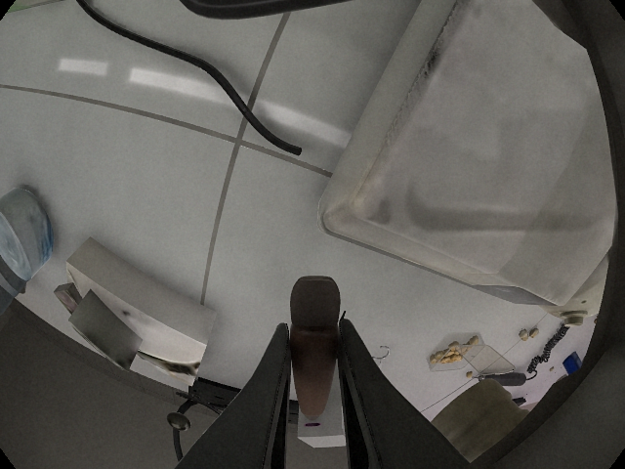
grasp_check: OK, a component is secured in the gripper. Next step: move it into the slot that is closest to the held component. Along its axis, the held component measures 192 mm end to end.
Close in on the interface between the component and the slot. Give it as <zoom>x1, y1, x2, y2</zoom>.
<zoom>260, 369, 360, 469</zoom>
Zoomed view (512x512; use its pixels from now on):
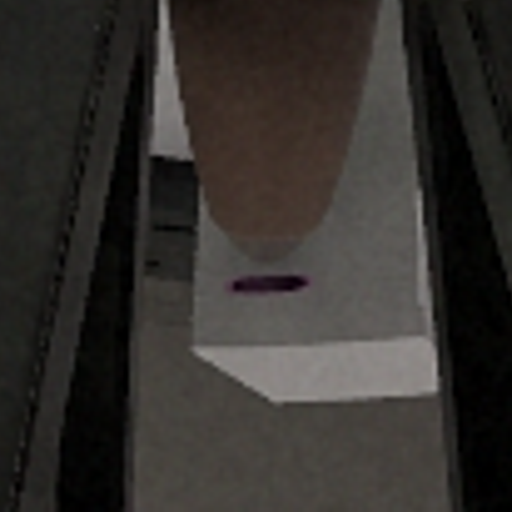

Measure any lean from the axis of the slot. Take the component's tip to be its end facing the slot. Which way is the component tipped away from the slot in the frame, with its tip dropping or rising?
rising

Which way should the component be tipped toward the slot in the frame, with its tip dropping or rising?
dropping

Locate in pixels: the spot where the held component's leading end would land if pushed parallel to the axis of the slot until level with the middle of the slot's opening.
(274, 269)

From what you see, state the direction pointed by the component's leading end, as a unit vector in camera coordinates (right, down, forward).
[-0.01, 0.78, 0.62]

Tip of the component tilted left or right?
Left

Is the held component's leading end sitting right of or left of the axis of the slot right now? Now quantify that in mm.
1.0 mm right

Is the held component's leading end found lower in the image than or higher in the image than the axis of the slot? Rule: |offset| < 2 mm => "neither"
Higher

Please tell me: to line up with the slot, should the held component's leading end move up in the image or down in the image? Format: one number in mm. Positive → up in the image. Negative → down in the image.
-2.8

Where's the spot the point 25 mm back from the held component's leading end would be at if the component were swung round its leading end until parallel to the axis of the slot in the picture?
(220, 219)

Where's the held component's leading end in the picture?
(265, 262)

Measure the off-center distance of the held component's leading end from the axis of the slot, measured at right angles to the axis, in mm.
3.0
